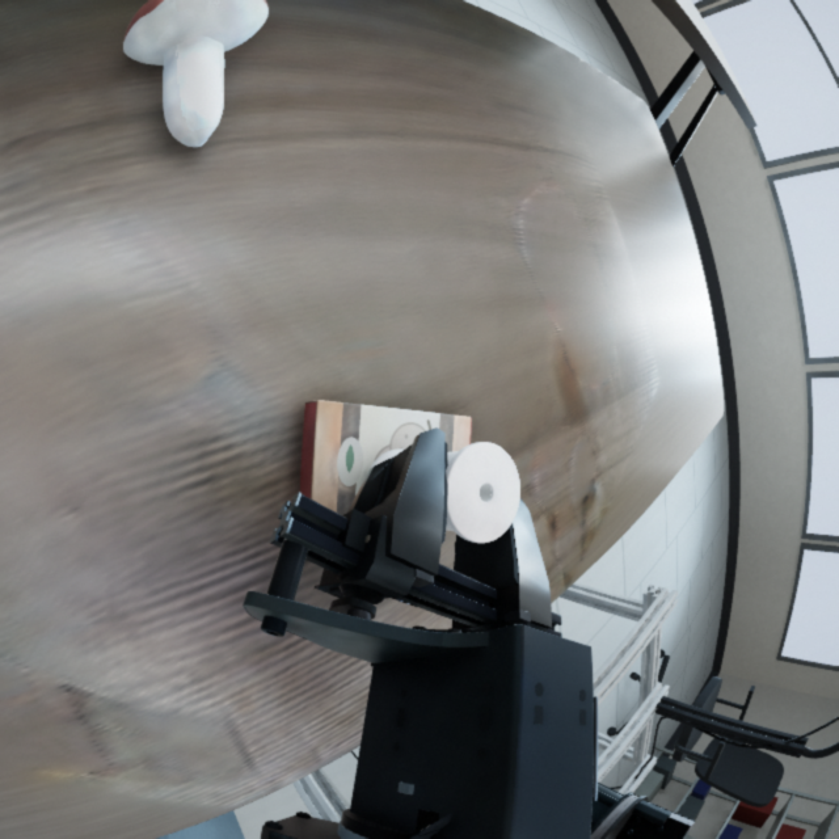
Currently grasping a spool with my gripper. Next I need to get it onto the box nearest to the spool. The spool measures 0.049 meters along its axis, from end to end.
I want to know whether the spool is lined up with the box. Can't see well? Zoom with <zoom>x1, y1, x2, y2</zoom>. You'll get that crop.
<zoom>230, 340, 550, 660</zoom>
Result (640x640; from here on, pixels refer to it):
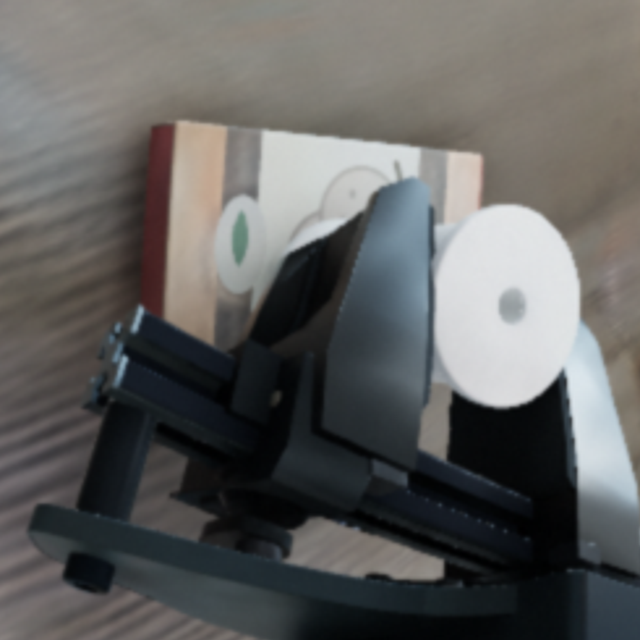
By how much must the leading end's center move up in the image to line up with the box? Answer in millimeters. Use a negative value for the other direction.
7
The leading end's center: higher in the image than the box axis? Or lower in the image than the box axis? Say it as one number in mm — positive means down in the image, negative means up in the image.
7
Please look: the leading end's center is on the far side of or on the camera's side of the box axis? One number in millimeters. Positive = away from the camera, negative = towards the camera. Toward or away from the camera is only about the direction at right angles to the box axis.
-2
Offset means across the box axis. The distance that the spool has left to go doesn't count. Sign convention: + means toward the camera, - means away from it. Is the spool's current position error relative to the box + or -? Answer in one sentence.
The error is +.
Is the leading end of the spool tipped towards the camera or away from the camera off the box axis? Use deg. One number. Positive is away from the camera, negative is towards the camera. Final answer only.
2
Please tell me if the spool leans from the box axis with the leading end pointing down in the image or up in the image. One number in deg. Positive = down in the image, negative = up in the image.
5
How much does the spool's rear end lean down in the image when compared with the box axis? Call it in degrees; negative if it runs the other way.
-5
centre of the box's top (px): (341, 259)
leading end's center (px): (339, 297)
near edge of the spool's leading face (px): (270, 283)
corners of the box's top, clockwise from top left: (177, 119), (486, 154), (472, 366), (162, 386)
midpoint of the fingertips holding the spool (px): (445, 270)
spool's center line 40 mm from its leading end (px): (473, 304)
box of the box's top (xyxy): [162, 119, 486, 386]
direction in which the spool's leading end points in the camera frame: [-0.56, 0.10, 0.82]
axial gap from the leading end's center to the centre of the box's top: 5 mm
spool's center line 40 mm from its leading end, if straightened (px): (475, 329)
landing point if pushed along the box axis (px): (326, 294)
